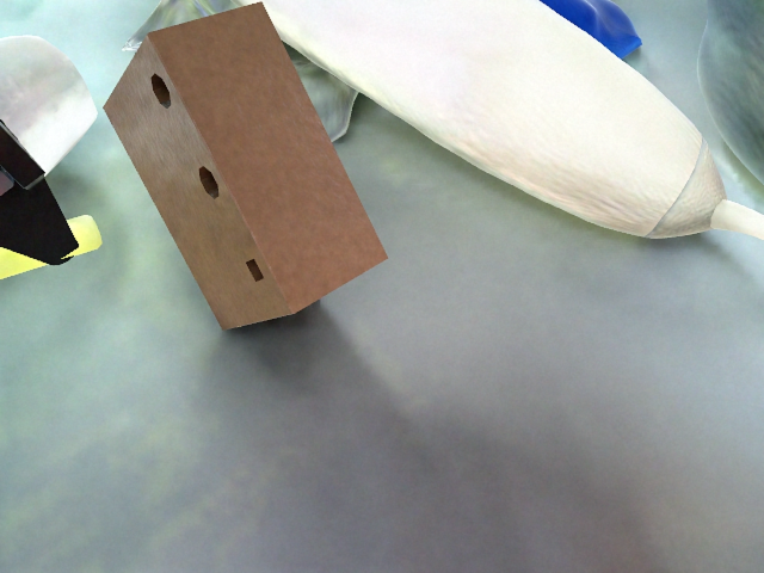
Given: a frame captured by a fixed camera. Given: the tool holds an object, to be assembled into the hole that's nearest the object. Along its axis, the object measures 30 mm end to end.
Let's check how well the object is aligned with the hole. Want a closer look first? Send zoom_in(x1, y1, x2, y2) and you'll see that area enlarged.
zoom_in(0, 40, 330, 370)
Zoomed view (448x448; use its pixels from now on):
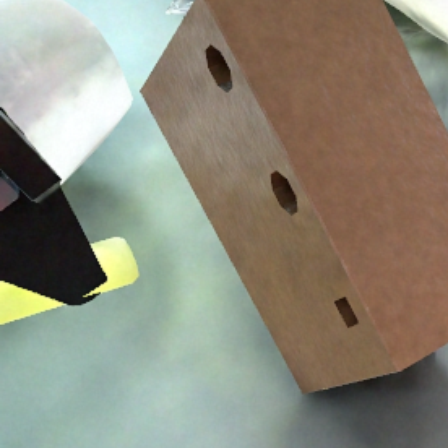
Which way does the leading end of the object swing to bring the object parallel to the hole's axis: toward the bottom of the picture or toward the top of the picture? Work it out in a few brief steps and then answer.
Leading end at (133, 257)
20 mm back along its center line: (19, 291)
If it were straight, that would be at (22, 304)
The difference has a component of 13.3 px toward the top of the picture
At about 6.14 px/mm, that's 13.3 / 6.14 = 2.2 mm
Its rear end leans asin(2.2 / 20) = 6° that way, so its leading end points toward the bottom of the picture
Answer: up
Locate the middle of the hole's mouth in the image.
(284, 193)
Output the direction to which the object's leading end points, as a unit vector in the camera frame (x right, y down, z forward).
[0.70, -0.34, 0.63]
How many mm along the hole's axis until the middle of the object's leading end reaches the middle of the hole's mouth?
32.1 mm
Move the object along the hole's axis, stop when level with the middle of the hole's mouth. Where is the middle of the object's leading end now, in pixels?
(284, 192)
